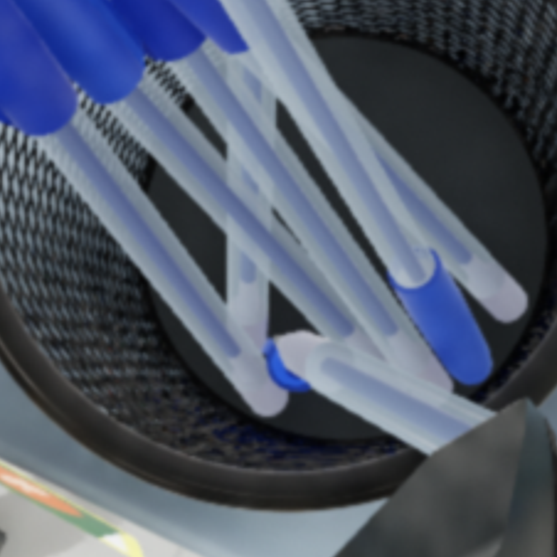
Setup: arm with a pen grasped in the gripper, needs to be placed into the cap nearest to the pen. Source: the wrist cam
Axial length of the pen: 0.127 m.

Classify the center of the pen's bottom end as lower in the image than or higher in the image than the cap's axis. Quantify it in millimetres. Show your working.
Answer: Leading end at [274, 338], cap at [294, 362]
Gap along the axis ≈ 14.1 mm
Pushed straight in, it lands at [278, 341]
Its miss has a component of 21.3 px up in the image
Scale that way ≈ 6.11 px/mm
Offset = 21.3 / 6.11 = 3.5 mm
=> 3.5 mm higher
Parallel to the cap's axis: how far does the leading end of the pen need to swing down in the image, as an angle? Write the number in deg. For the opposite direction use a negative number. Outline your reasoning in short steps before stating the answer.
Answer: Leading end at [274, 338]
50 mm back along its center line: [401, 403]
If it were straight, that would be at [256, 325]
The difference has a component of 77.6 px down in the image
At about 8.26 px/mm, that's 77.6 / 8.26 = 9.4 mm
Its back end leans asin(9.4 / 50) = 11° that way, so its leading end points up in the image
=> 11
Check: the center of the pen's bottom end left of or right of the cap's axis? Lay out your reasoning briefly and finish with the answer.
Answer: Leading end at [274, 338], cap at [294, 362]
Gap along the axis ≈ 14.1 mm
Pushed straight in, it lands at [278, 341]
Its miss has a component of 16.7 px left
Scale that way ≈ 6.06 px/mm
Offset = 16.7 / 6.06 = 2.8 mm
=> Left
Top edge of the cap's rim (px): [294, 339]
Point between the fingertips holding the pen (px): [471, 506]
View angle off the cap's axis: 2 degrees
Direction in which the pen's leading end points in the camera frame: [-0.34, -0.05, 0.94]
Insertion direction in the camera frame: [0.01, 0.15, 0.99]
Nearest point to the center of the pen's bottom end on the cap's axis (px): [292, 361]
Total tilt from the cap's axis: 24 degrees
